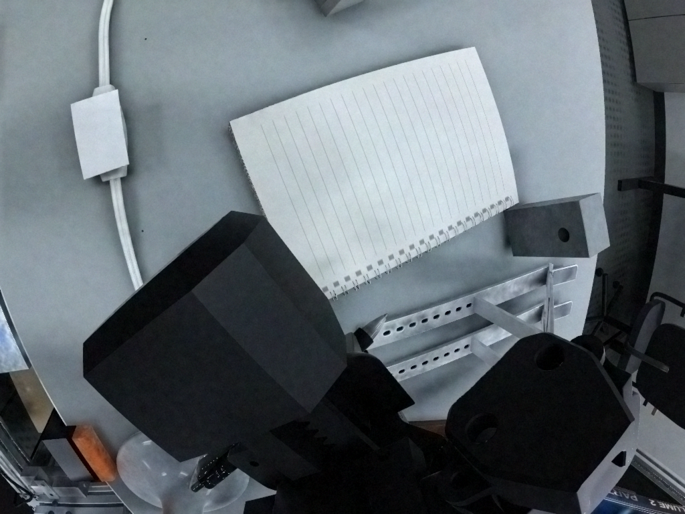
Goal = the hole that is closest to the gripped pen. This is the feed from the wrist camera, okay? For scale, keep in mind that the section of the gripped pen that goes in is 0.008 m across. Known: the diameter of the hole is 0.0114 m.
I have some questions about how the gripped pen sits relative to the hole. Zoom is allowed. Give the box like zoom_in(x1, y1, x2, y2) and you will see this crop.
zoom_in(305, 130, 685, 510)
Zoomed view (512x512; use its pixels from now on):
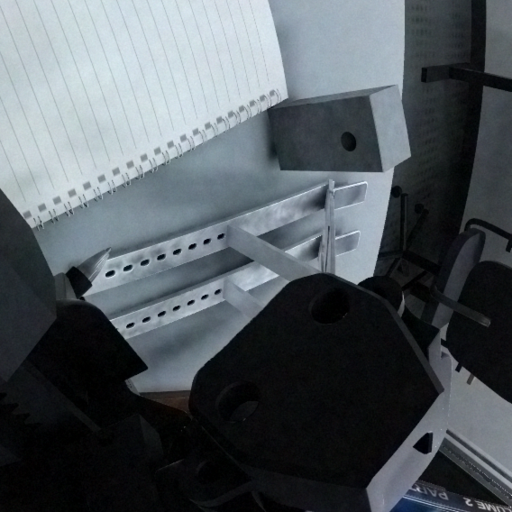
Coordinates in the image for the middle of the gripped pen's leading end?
(111, 247)
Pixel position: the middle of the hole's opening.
(348, 141)
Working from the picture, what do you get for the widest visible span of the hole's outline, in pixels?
20
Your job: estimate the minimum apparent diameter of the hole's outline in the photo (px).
14
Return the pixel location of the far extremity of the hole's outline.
(341, 144)
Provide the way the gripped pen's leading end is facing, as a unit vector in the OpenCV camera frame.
[0.71, -0.64, 0.28]
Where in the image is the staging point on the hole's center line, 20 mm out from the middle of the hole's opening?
(327, 151)
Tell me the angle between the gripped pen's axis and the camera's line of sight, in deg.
74.9
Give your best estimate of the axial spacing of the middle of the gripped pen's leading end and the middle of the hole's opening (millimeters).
154.0
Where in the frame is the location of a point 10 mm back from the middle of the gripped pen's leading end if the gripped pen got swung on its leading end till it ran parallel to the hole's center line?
(89, 255)
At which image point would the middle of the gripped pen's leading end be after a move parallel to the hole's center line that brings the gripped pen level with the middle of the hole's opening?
(350, 145)
